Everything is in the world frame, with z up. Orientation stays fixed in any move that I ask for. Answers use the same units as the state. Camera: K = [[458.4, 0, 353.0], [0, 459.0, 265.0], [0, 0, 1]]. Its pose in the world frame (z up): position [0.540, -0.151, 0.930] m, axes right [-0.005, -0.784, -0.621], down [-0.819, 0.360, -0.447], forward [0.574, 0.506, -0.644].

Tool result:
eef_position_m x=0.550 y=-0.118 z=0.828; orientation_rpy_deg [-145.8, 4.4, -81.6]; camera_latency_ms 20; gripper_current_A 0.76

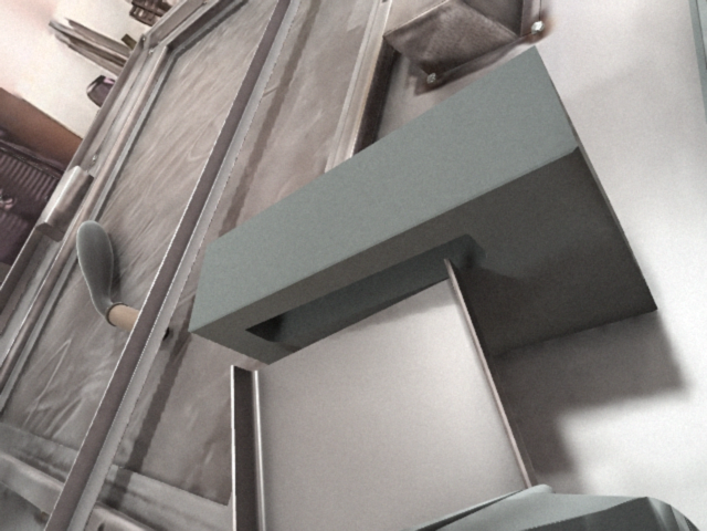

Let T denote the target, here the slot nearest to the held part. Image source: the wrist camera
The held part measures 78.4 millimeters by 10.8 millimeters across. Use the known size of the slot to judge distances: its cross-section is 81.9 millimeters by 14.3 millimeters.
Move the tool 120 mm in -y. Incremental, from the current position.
x=0.000 y=-0.120 z=0.000

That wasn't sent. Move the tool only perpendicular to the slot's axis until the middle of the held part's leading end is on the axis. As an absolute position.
x=0.550 y=-0.125 z=0.828
